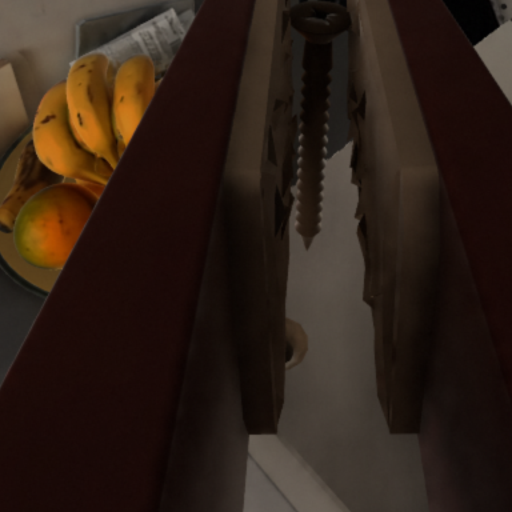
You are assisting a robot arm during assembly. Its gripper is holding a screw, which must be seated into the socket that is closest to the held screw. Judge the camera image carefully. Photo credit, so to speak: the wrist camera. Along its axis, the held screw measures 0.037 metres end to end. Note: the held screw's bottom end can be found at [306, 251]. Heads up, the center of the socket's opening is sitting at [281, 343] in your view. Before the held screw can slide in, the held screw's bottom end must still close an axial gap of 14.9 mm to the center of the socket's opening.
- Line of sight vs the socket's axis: 29.5°

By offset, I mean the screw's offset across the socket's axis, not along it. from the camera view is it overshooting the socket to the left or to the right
to the right

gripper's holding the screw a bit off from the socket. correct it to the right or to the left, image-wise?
to the left
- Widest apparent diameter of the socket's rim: 45 px
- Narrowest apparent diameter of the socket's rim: 44 px
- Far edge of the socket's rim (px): [282, 321]
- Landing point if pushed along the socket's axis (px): [302, 315]
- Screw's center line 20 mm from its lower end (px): [313, 135]

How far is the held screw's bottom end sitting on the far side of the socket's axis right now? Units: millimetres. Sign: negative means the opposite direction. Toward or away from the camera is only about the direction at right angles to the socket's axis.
4.3

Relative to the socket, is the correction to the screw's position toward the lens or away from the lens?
Toward the lens
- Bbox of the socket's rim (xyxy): [258, 321, 303, 365]

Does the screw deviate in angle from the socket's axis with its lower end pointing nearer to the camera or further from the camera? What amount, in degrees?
Nearer, 5.0°

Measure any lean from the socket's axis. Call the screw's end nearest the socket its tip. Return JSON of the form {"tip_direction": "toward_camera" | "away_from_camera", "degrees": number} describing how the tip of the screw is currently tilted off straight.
{"tip_direction": "toward_camera", "degrees": 5.0}
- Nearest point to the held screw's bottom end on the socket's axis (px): [283, 279]
